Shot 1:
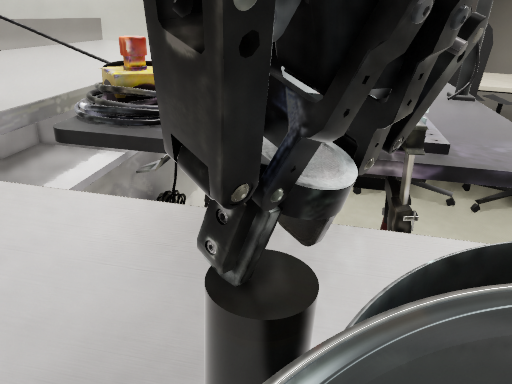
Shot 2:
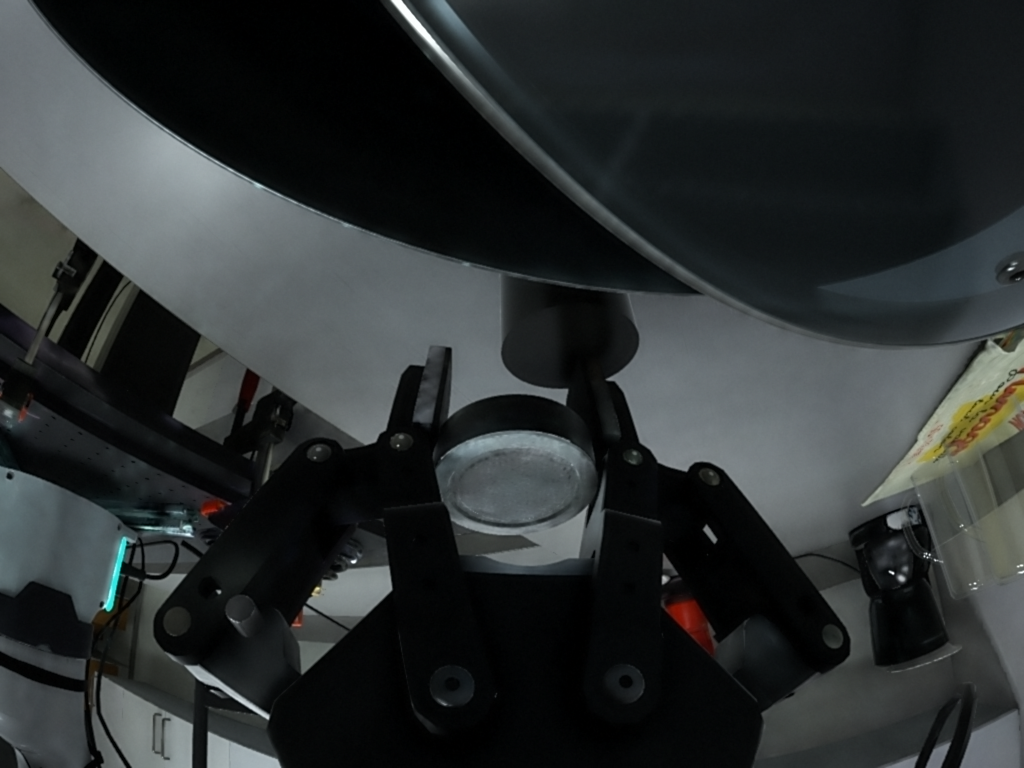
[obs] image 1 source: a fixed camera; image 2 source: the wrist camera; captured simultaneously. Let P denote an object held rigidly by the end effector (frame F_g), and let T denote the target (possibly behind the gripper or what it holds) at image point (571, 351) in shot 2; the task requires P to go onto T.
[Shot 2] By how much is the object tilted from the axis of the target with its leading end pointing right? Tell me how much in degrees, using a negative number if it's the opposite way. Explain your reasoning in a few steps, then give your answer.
Leading end at (512, 452)
10 mm back along its center line: (514, 482)
If it were straight, that would be at (514, 488)
The difference has a component of 1.0 px right
At about 4.03 px/mm, that's 1.0 / 4.03 = 0.2 mm
Its tail end leans asin(0.2 / 10) = 1° that way, so its leading end points left
=> -1

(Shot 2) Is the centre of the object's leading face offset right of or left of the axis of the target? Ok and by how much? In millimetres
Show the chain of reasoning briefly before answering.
Leading end at (512, 452), target at (571, 351)
Gap along the axis ≈ 30.6 mm
Pushed straight on, it lands at (508, 357)
Its miss has a component of 62.9 px left
Scale that way ≈ 3.42 px/mm
Offset = 62.9 / 3.42 = 18.4 mm
=> 18.4 mm left

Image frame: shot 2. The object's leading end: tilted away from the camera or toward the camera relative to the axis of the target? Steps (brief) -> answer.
Leading end at (512, 452)
10 mm back along its center line: (514, 482)
If it were straight, that would be at (514, 488)
The difference has a component of 4.0 px toward the camera
At about 1.53 px/mm, that's 4.0 / 1.53 = 2.6 mm
Its tail end leans asin(2.6 / 10) = 15° that way, so its leading end points away from the camera
=> away
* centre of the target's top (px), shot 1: (261, 279)
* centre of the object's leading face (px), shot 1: (290, 183)
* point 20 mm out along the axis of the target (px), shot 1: (264, 230)
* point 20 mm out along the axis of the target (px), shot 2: (579, 410)
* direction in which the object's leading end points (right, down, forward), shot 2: [-0.04, -0.65, 0.76]
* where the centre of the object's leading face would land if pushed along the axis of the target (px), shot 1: (283, 255)

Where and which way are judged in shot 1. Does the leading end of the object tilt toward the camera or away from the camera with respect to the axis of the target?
away
